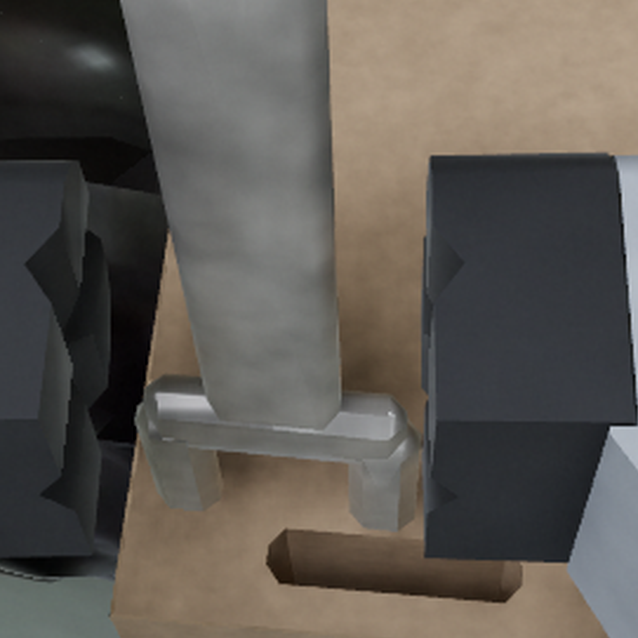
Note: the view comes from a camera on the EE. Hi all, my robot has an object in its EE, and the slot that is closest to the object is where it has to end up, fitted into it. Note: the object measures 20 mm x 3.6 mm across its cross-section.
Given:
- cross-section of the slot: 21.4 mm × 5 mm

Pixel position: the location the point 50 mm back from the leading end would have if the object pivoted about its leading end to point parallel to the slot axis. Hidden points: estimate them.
[229, 152]
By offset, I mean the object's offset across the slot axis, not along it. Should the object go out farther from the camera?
No
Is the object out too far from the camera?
Yes
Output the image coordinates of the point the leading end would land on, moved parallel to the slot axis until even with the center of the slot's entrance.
[294, 550]
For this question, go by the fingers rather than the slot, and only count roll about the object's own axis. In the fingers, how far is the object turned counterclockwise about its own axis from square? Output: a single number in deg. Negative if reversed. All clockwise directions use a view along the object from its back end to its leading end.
-6
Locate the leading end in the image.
[286, 503]
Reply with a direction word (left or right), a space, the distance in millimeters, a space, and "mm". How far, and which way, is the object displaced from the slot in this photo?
left 8.2 mm
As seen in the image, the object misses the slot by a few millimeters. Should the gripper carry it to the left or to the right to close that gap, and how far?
To the right, 8.2 mm
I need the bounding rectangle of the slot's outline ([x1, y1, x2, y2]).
[263, 527, 523, 604]
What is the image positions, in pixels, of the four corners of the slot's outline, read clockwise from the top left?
[270, 527], [523, 548], [520, 604], [263, 582]
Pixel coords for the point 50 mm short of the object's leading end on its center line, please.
[241, 143]
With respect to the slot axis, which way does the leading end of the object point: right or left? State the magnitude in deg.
left, 1 degree
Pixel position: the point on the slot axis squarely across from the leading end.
[394, 519]
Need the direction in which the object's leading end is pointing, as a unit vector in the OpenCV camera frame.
[0.05, 0.41, 0.91]
